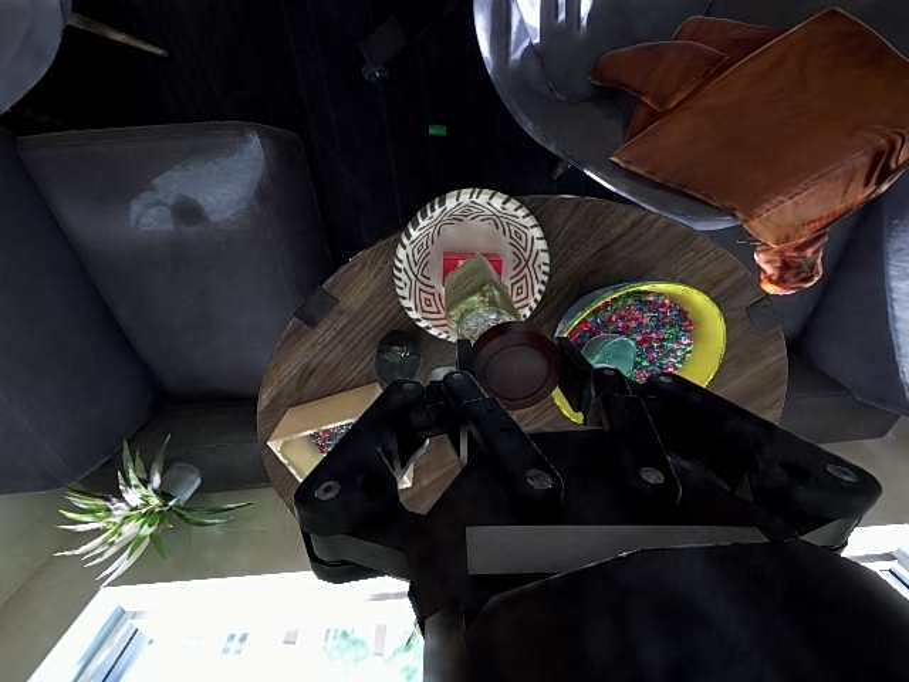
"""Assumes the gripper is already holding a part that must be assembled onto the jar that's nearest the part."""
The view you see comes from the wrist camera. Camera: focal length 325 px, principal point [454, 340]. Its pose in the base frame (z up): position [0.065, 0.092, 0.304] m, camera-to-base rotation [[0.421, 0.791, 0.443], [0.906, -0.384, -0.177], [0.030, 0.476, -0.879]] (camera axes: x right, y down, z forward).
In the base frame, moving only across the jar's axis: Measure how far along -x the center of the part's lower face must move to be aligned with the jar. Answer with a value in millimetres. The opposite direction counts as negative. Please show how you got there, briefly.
Move right ≈ -8.5 mm, along [0.11, 0.99, 0.00]
Move to the far side ≈ 4.3 mm, along [0.99, -0.11, 0.00]
x: -8.5 × 0.11 + 4.3 × 0.99 = 3.3 mm
Final answer: -3.3
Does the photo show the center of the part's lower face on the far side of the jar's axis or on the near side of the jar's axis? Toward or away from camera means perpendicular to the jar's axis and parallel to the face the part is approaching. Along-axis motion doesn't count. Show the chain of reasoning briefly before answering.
Leading end at [511, 360], jar at [488, 335]
Gap along the axis ≈ 41.5 mm
Pushed straight on, it lands at [499, 325]
Its miss has a component of 6.1 px to the near side
Scale that way ≈ 1.41 px/mm
Offset = 6.1 / 1.41 = 4.3 mm
Final answer: Near side
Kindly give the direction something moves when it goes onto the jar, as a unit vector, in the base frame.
[0.00, 0.00, -1.00]
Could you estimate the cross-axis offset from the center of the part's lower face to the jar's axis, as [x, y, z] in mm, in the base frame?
[3.3, -8.9, 0.0]
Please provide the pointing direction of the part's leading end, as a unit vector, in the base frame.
[0.01, 0.00, -1.00]
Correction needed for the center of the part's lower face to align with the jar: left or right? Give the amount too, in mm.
Left, 8.5 mm
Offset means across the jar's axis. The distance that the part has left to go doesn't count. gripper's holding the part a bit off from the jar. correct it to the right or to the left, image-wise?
to the left
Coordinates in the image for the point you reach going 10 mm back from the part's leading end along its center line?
[515, 371]
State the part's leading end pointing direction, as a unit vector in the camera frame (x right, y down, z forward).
[-0.03, -0.47, 0.88]
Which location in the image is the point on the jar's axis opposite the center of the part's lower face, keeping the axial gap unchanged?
[497, 371]
